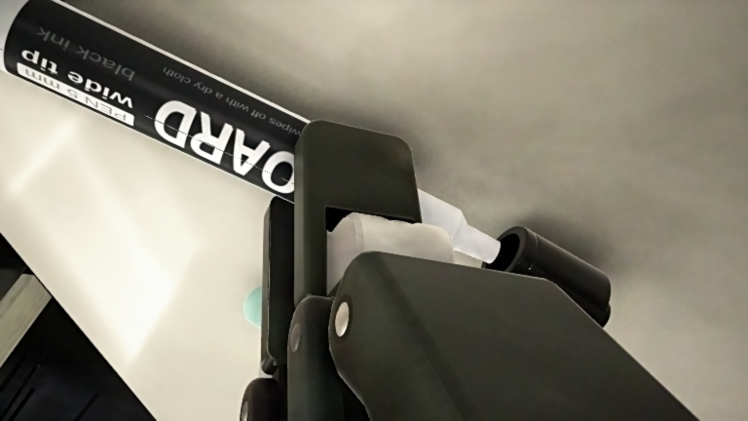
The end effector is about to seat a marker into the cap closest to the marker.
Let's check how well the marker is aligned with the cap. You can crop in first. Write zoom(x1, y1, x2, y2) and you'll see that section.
zoom(440, 190, 550, 300)
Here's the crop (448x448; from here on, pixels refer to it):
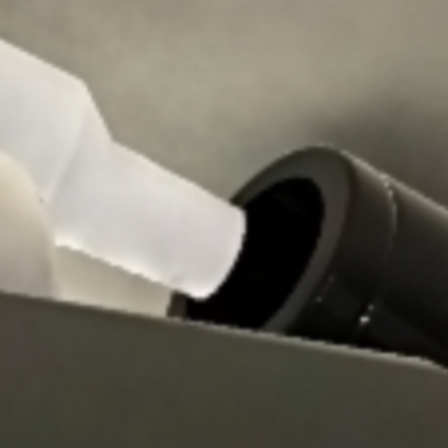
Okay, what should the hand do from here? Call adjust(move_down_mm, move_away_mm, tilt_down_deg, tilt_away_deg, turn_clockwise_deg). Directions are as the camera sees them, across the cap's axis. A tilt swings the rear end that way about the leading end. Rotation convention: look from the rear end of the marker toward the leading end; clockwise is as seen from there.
adjust(-0.3, -0.1, -8, -5, 0)
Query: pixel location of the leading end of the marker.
(235, 261)
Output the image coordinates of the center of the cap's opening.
(252, 265)
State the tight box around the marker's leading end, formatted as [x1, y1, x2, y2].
[209, 216, 261, 307]
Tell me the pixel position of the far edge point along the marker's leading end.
(220, 251)
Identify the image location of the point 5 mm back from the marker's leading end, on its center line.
(152, 223)
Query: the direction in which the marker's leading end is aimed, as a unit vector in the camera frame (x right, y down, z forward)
[0.90, 0.42, 0.15]
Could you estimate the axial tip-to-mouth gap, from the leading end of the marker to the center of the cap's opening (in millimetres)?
1.0
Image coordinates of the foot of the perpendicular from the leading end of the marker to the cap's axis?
(239, 256)
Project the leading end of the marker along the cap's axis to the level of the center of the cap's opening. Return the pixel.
(249, 270)
